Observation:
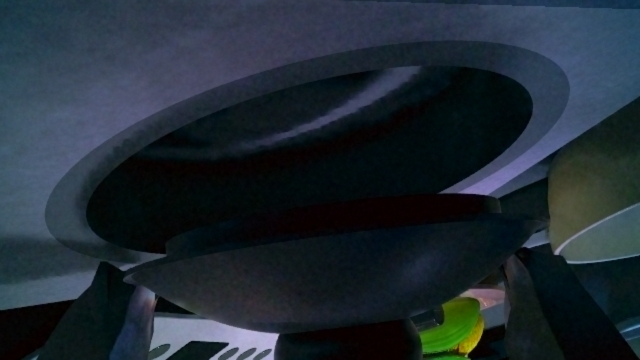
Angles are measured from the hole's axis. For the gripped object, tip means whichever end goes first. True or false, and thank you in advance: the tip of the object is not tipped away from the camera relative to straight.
True
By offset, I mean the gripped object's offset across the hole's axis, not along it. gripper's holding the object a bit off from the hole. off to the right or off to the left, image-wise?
to the right
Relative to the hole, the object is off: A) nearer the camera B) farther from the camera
B
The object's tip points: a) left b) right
b
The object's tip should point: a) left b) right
a
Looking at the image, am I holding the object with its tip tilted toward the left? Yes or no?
No
